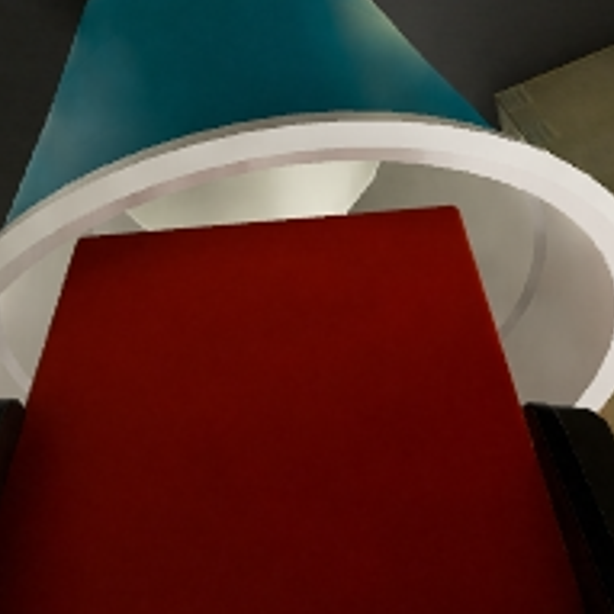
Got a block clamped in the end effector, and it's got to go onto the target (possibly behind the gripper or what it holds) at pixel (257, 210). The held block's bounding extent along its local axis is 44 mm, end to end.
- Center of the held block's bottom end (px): (282, 336)
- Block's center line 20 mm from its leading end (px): (284, 487)
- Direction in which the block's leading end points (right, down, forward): [0.03, -0.62, 0.79]
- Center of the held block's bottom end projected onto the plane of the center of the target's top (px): (247, 159)
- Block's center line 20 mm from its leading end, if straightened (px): (313, 488)
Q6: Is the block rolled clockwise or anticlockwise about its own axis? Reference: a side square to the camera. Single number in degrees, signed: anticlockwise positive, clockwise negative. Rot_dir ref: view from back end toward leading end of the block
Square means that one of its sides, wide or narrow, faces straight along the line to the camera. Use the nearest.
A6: 6
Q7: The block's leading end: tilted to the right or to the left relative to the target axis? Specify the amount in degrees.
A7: 9° right
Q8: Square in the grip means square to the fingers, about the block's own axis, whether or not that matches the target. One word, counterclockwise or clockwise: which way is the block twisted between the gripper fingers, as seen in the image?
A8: counterclockwise
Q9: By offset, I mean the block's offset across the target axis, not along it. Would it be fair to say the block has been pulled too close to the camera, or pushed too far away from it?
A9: pulled
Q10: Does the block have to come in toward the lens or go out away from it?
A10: out
